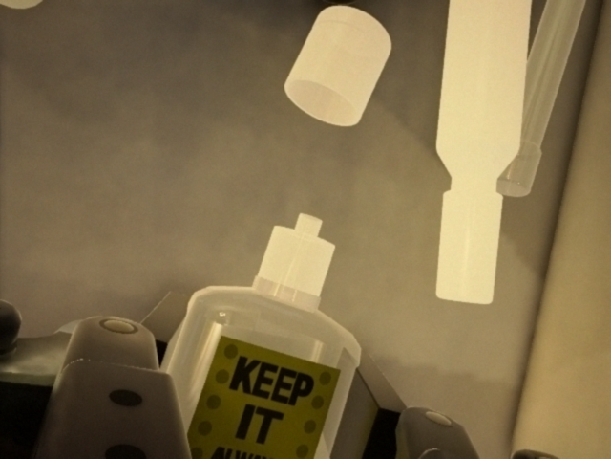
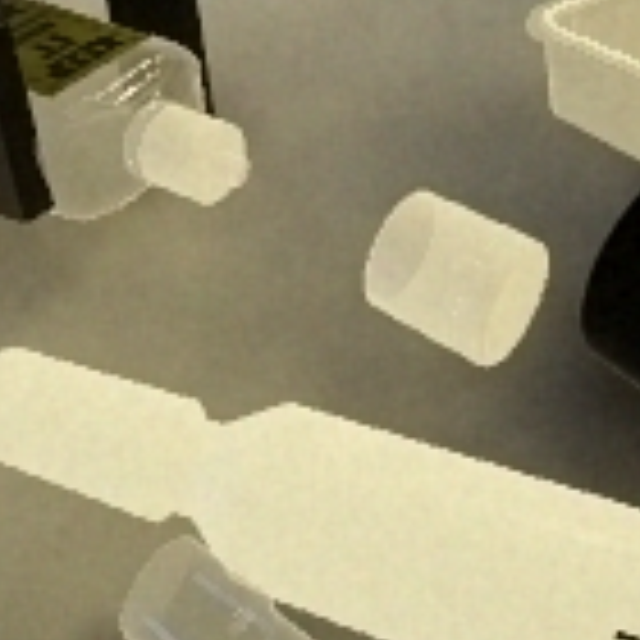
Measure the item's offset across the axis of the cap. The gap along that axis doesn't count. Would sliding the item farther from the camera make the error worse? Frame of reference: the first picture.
No
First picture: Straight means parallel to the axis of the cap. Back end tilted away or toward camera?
away
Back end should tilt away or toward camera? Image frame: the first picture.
toward
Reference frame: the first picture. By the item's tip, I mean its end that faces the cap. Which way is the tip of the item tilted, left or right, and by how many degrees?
Left, 6 degrees
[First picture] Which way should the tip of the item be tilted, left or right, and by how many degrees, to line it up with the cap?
Right, 6 degrees
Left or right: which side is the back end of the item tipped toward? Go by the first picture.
Right
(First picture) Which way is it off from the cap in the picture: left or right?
Right
